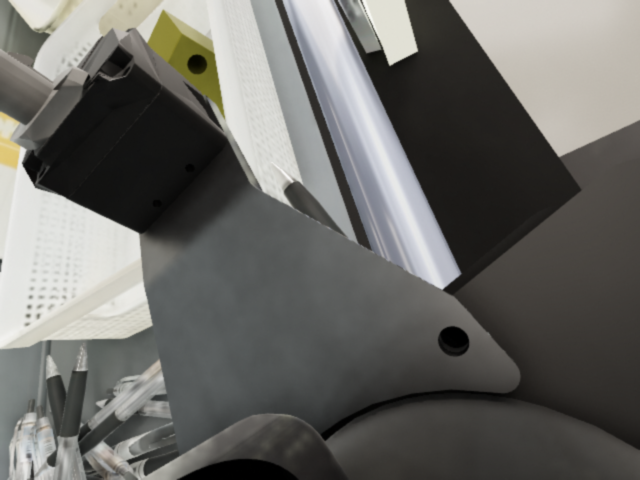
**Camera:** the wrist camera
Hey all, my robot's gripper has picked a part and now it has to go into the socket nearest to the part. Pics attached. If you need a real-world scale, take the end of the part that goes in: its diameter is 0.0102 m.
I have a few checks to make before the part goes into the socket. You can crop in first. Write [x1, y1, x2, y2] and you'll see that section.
[150, 10, 420, 280]
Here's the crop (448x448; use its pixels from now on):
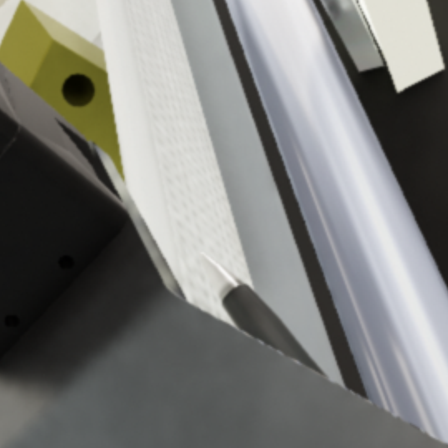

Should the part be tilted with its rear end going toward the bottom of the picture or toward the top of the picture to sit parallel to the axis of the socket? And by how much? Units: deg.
12° up

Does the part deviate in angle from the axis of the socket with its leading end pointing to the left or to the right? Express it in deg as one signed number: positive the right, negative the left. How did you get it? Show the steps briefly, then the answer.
Leading end at [201, 254]
30 mm back along its center line: [267, 336]
If it were straight, that would be at [255, 326]
The difference has a component of 14.4 px to the right
At about 3.92 px/mm, that's 14.4 / 3.92 = 3.7 mm
Its rear end leans asin(3.7 / 30) = 7° that way, so its leading end points to the left
So: -7

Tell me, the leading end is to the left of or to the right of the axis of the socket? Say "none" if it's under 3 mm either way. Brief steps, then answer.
Leading end at [201, 254], socket at [78, 90]
Gap along the axis ≈ 104.5 mm
Pushed straight in, it lands at [74, 83]
Its miss has a component of 2.6 px to the left
Scale that way ≈ 2.82 px/mm
Offset = 2.6 / 2.82 = 0.9 mm
So: none

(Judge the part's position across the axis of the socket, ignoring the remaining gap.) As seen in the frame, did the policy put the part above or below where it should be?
Above

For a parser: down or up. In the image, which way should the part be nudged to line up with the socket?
down

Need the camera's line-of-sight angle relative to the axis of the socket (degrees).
28

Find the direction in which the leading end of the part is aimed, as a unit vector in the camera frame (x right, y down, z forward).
[-0.59, -0.74, 0.32]
